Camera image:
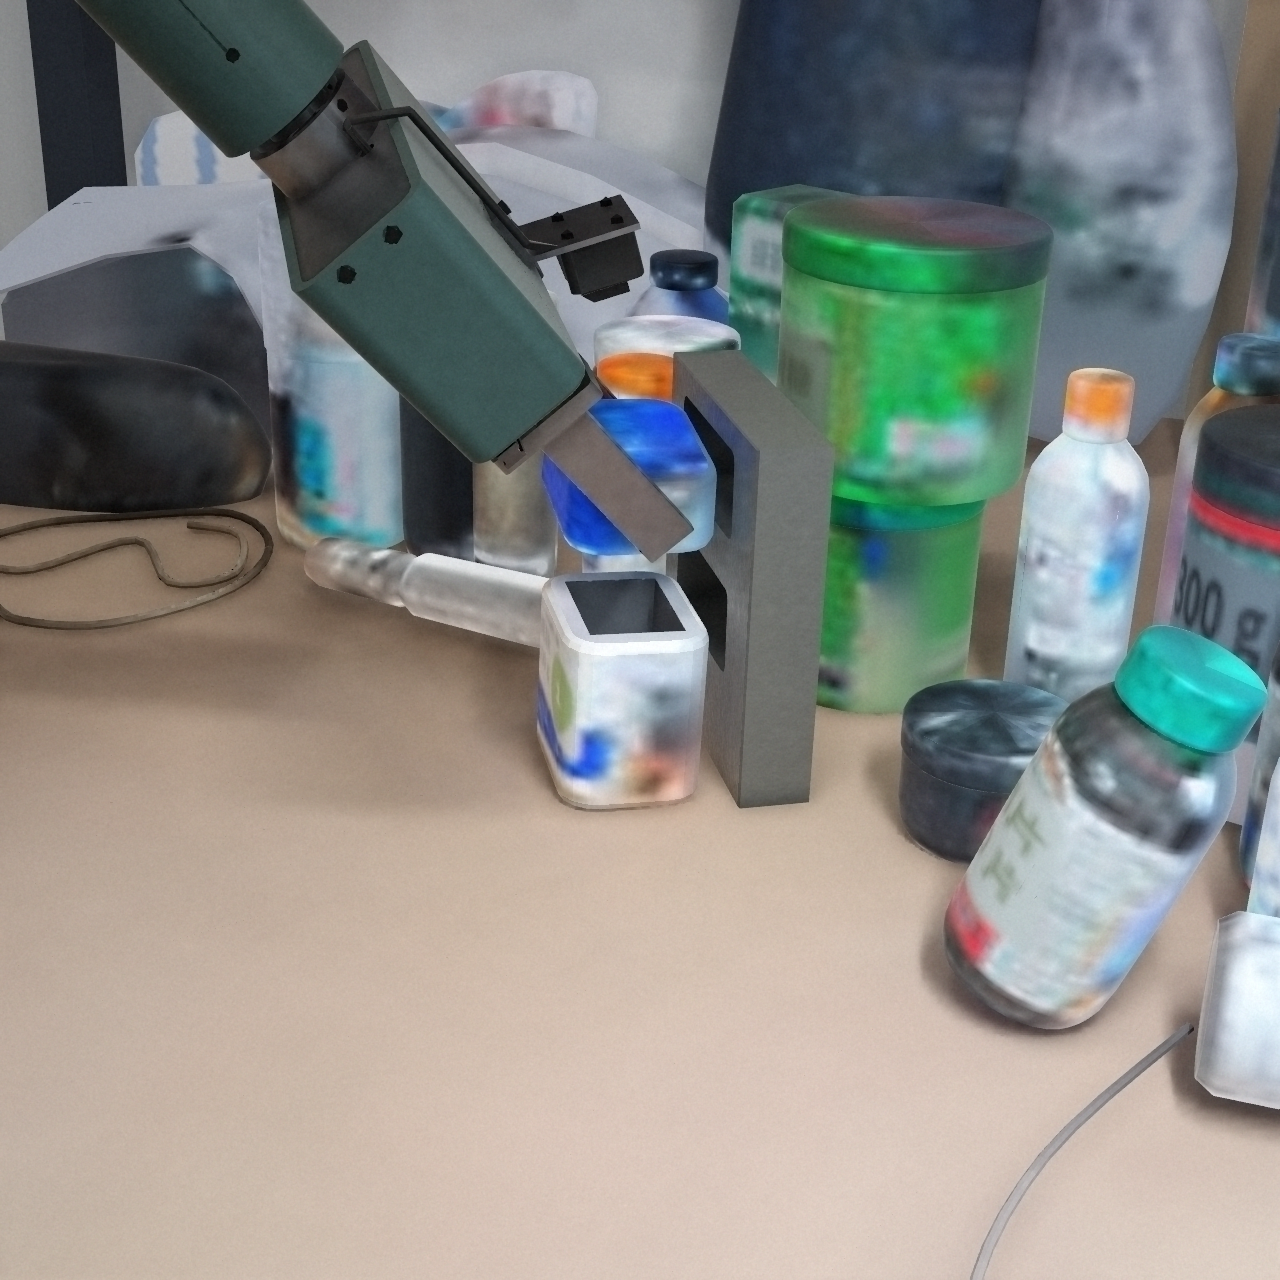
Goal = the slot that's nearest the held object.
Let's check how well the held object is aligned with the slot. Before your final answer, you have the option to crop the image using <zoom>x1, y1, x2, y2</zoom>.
<zoom>500, 360, 830, 690</zoom>
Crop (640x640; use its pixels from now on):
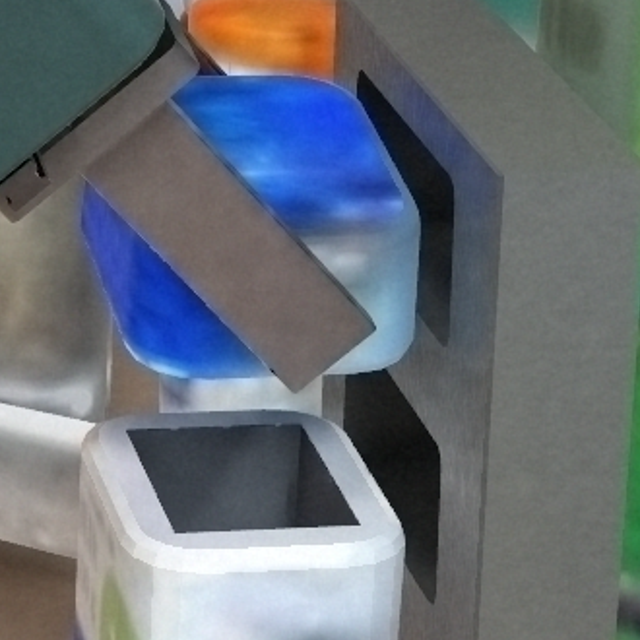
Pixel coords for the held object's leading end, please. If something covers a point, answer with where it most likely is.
[387, 215]
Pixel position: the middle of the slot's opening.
[400, 203]
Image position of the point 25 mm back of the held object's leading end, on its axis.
[247, 224]
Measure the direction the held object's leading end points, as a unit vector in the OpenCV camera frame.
[0.97, -0.08, 0.21]
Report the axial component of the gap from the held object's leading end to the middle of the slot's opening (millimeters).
3.3
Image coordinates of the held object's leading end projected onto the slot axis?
[382, 204]
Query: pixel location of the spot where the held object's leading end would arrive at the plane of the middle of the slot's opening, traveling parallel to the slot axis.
[405, 214]
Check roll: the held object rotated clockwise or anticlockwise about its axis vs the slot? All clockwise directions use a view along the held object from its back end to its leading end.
Clockwise
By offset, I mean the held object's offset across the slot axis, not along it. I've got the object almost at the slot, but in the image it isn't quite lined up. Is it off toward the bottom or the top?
bottom
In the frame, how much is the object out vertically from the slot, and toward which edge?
1.9 mm, toward the bottom edge
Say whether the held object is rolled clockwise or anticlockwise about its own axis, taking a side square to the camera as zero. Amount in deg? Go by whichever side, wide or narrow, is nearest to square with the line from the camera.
28 deg clockwise
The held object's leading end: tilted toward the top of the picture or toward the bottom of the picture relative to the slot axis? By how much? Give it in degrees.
1 deg up
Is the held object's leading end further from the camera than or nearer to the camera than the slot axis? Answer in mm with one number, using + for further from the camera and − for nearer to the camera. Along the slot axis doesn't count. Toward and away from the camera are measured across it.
-3.0
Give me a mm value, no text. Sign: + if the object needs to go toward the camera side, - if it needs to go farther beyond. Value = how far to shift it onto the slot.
-3.0
